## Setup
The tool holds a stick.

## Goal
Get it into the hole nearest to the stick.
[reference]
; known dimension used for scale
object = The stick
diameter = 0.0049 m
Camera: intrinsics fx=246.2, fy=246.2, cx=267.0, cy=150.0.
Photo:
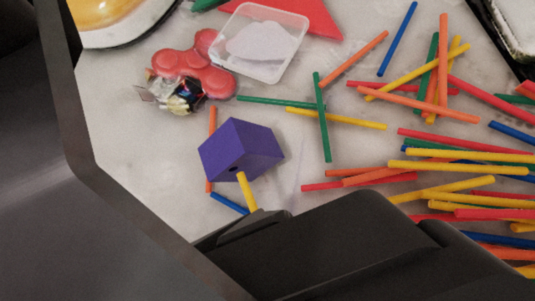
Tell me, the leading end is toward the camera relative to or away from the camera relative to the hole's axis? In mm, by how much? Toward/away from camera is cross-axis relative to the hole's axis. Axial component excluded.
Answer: Toward, 1.9 mm
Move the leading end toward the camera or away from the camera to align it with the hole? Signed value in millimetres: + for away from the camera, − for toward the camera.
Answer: +1.9
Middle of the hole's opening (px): [233, 169]
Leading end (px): [239, 172]
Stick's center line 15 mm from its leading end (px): [248, 195]
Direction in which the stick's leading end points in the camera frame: [-0.38, -0.86, 0.33]
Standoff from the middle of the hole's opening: 4.5 mm
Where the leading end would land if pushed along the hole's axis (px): [237, 166]
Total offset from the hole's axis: 3.3 mm
